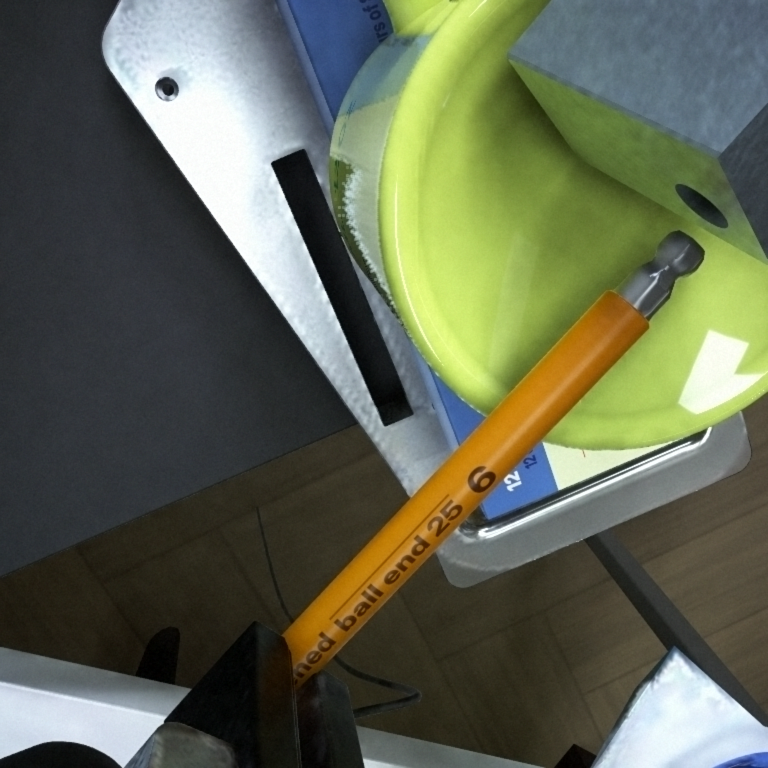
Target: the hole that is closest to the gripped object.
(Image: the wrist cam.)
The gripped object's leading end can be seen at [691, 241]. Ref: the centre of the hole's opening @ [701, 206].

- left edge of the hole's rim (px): [675, 185]
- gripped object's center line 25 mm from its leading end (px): [559, 379]
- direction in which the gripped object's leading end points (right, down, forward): [0.67, -0.73, -0.15]
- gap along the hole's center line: 2.4 mm
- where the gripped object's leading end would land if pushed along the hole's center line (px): [705, 227]
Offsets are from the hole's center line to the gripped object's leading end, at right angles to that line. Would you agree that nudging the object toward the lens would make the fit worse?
No
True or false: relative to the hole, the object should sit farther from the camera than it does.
False
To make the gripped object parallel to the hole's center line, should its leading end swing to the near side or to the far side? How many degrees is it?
0°
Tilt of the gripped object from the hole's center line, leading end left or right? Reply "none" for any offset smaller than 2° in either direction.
none
